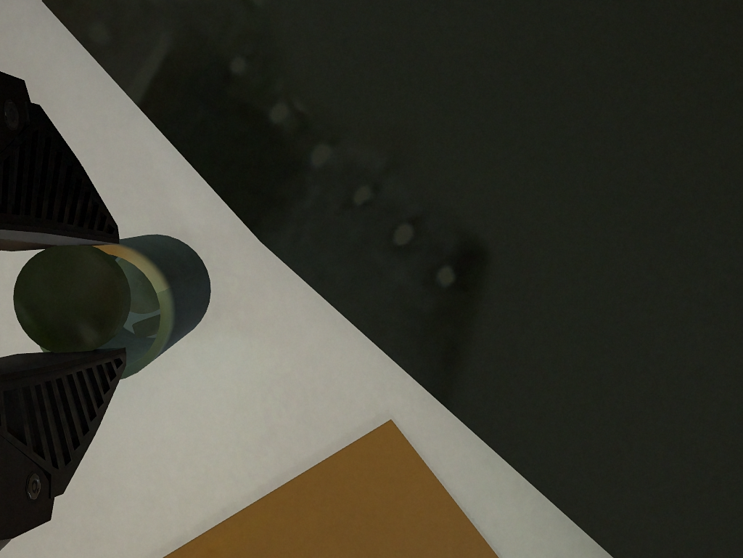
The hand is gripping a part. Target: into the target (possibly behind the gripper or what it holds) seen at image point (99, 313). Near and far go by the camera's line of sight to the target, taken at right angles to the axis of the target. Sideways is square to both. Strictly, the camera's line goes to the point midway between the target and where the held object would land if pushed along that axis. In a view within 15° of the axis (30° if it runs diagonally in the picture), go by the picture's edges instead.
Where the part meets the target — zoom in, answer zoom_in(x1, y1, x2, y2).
zoom_in(0, 150, 310, 460)
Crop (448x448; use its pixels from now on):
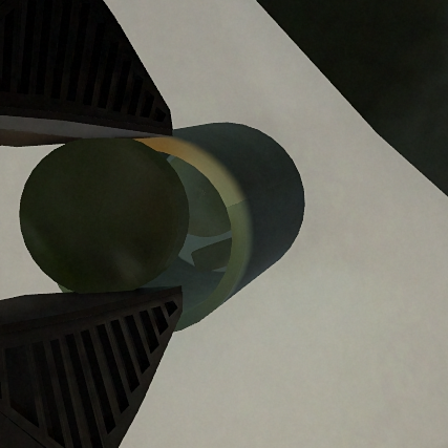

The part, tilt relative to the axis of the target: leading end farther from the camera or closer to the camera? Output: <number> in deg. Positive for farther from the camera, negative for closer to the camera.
-2

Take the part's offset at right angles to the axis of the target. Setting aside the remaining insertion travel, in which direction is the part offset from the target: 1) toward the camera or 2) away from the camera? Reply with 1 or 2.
1

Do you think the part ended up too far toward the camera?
Yes

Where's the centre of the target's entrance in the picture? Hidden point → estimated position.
x=143, y=237

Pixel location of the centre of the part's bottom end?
x=112, y=212

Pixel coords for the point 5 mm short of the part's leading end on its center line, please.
x=101, y=216

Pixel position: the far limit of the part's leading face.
x=42, y=240

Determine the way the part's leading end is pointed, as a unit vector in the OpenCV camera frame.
[0.02, -0.11, 0.99]

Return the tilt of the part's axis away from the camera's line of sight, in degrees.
22°

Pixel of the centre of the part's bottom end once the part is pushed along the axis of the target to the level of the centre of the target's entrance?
x=157, y=197

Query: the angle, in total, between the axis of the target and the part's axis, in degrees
2°
